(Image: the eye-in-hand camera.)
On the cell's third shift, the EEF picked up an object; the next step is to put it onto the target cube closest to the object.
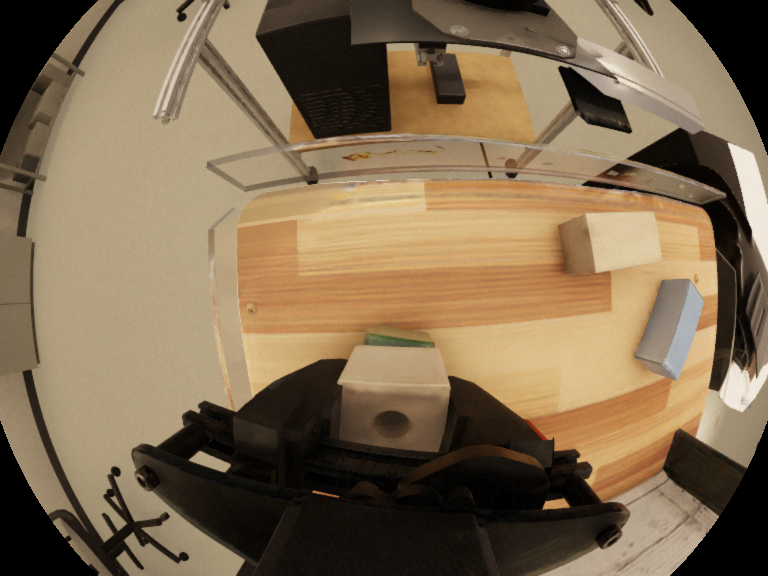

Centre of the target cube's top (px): (395, 372)
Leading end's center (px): (395, 381)
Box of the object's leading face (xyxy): [355, 343, 439, 414]
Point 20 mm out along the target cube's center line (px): (394, 389)
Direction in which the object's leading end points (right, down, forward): [0.08, -0.16, 0.98]
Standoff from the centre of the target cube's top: 11.5 mm
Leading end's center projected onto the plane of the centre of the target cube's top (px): (396, 372)
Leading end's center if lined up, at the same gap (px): (394, 381)
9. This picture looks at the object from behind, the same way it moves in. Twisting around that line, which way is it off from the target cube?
Counterclockwise.
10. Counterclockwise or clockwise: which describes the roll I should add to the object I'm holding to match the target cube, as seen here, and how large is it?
Clockwise, 6°.
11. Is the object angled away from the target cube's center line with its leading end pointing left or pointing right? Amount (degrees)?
1° right
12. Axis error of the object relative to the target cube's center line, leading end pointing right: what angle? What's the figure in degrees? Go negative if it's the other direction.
1
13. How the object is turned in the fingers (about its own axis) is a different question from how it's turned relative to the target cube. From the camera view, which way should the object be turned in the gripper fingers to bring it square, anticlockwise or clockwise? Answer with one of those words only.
clockwise
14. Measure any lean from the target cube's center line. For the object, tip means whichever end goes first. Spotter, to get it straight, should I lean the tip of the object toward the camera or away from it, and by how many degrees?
Away from the camera, 9°
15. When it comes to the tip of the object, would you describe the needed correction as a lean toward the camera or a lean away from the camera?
Away
